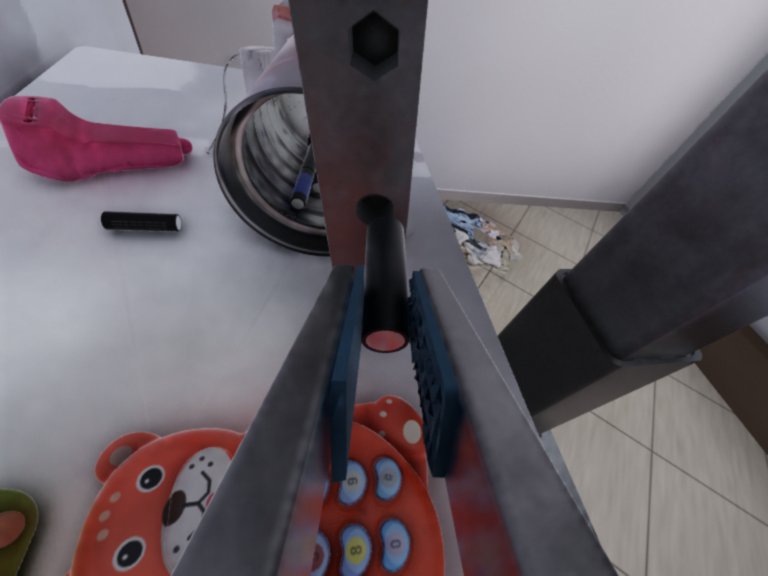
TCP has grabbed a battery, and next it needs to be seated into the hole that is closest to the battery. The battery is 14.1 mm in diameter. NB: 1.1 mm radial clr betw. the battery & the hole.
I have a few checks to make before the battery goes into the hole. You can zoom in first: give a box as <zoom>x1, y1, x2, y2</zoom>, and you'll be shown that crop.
<zoom>270, 90, 490, 310</zoom>
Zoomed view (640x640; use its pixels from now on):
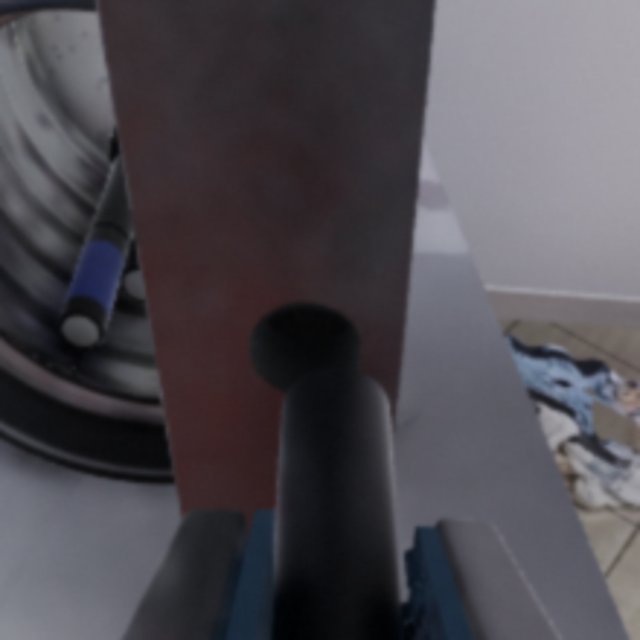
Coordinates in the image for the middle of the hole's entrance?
(305, 351)
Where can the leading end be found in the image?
(335, 401)
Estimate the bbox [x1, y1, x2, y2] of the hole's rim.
[248, 302, 362, 396]
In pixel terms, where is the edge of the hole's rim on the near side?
(306, 302)
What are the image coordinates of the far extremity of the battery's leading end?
(333, 440)
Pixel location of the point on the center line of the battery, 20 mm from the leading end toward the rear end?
(335, 509)
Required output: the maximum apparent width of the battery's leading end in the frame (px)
101 px
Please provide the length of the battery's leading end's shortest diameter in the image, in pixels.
80 px
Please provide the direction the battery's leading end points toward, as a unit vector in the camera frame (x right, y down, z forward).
[0.00, -0.76, 0.65]
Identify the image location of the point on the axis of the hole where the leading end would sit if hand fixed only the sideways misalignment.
(301, 415)
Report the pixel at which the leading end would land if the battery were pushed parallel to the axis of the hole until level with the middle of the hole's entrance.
(337, 338)
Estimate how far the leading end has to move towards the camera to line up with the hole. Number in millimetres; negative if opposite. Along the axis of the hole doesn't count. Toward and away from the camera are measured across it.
-3
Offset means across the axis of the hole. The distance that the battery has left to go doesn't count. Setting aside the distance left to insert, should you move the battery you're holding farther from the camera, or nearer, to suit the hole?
Farther
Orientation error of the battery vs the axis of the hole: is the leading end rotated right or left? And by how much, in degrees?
Left, 0.8°
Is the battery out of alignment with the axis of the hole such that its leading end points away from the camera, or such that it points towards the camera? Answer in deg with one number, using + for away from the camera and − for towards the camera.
+1.6
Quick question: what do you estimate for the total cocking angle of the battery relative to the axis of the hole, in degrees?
1.8°
